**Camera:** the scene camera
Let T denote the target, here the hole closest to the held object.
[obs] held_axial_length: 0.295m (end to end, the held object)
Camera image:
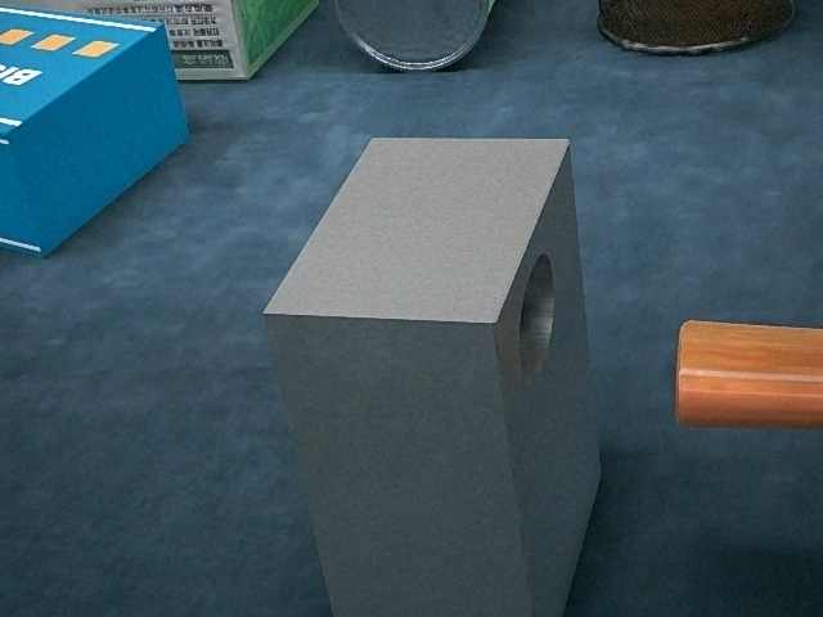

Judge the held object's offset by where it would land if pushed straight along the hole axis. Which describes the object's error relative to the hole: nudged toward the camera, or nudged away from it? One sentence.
It's nudged away from the camera.

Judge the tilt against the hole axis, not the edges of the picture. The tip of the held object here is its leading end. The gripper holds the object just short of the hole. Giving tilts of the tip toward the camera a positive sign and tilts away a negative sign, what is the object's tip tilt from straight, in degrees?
+5.5°

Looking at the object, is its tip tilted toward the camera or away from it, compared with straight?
toward

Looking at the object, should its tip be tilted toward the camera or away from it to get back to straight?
away

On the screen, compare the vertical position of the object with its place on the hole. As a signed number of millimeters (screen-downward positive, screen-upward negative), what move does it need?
-11 mm

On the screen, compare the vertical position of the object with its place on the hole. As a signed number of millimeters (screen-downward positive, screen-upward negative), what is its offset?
+11 mm

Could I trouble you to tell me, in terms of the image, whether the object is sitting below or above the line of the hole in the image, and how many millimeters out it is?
Below, 11 mm
